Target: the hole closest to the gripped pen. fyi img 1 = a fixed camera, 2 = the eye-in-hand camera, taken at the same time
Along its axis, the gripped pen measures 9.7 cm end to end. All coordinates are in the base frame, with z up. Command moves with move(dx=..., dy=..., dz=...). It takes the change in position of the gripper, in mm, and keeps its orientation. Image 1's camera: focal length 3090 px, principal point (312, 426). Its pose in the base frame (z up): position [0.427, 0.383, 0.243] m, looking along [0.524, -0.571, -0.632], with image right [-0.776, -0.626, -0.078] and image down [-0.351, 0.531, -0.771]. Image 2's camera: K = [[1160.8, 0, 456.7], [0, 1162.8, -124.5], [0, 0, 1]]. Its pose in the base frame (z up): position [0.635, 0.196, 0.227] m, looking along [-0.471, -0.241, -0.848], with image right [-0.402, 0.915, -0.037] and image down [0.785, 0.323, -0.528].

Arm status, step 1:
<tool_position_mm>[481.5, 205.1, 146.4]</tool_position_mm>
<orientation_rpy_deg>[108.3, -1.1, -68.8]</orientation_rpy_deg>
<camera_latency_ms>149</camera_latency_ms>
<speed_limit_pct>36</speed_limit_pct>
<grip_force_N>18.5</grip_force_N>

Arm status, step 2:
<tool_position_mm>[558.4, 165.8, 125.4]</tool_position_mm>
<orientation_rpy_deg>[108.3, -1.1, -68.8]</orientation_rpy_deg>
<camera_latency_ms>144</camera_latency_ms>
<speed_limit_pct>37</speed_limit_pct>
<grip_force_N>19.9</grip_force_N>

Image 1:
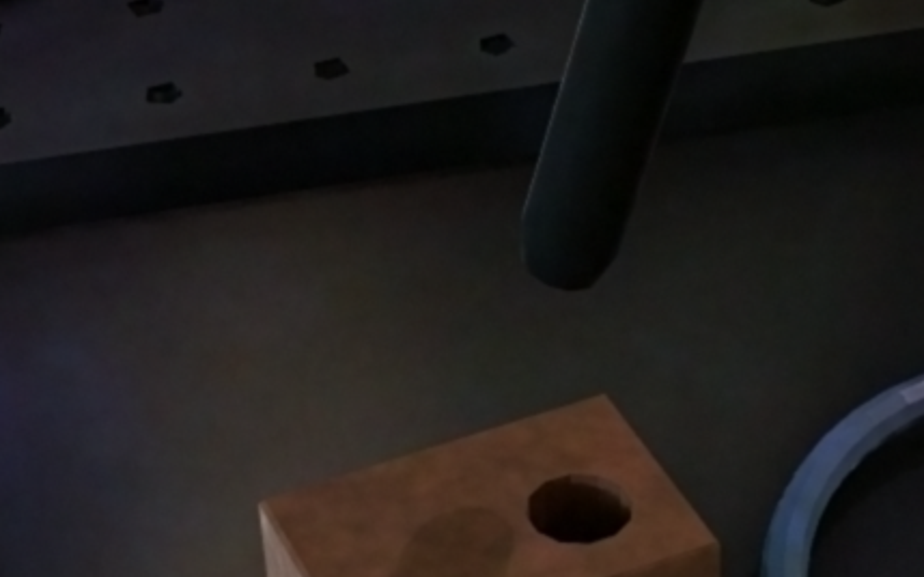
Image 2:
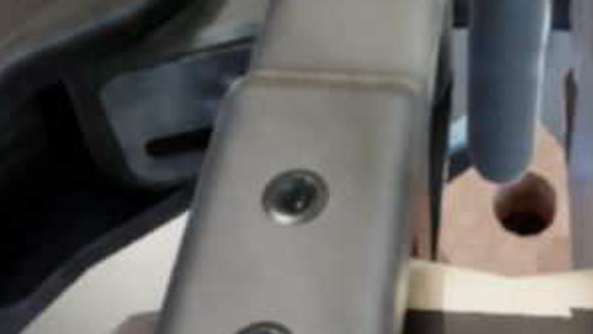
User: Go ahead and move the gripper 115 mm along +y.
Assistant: move(dx=0.0, dy=115.0, dz=0.0)
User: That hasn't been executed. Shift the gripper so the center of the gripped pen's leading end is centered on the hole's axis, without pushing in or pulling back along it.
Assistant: move(dx=-3.5, dy=3.1, dz=0.0)
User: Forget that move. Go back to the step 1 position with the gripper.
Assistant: move(dx=-76.9, dy=39.3, dz=21.0)
